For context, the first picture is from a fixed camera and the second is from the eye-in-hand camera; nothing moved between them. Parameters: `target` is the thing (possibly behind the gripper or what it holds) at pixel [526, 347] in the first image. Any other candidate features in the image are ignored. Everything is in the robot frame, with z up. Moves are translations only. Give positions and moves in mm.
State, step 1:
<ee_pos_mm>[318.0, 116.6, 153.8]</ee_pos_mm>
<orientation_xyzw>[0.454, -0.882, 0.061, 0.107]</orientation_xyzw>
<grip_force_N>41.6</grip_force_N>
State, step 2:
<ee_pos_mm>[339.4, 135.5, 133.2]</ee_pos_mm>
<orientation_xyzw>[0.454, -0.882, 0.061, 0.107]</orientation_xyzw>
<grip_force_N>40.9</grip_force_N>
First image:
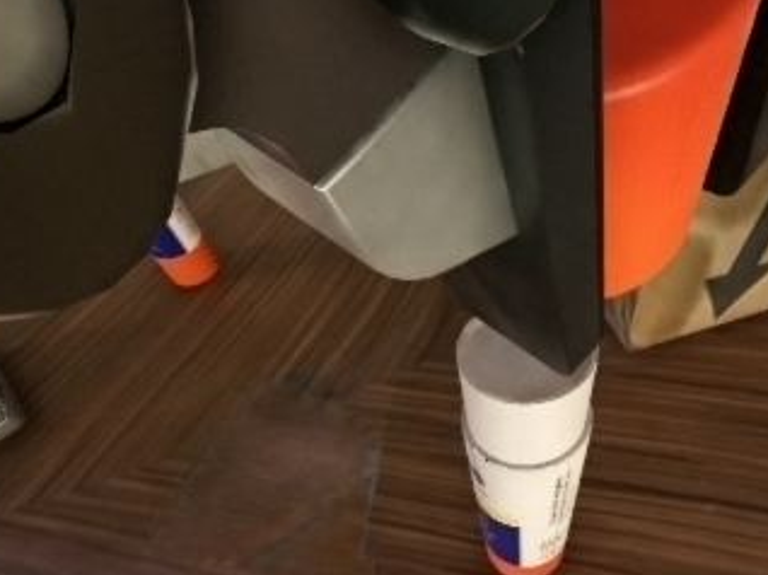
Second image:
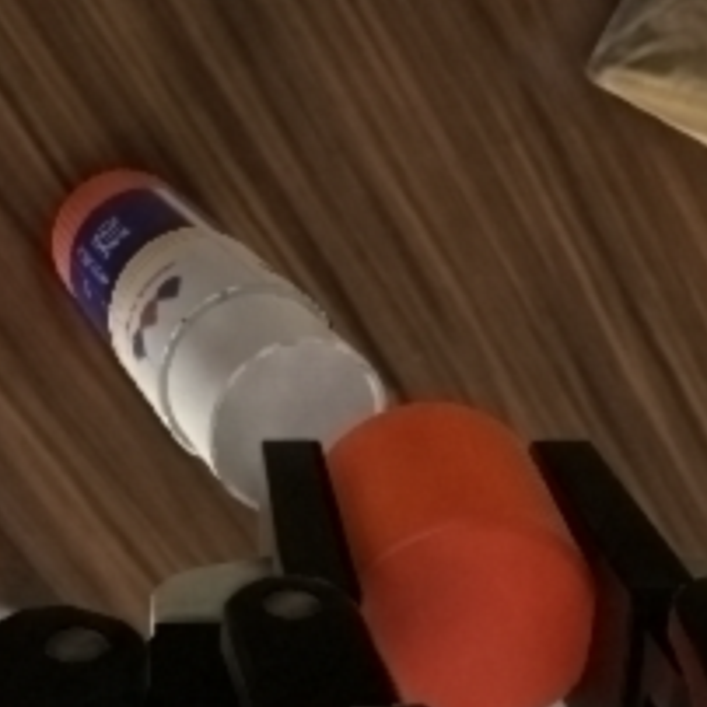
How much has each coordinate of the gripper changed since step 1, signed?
[21.4, 18.9, -20.6]
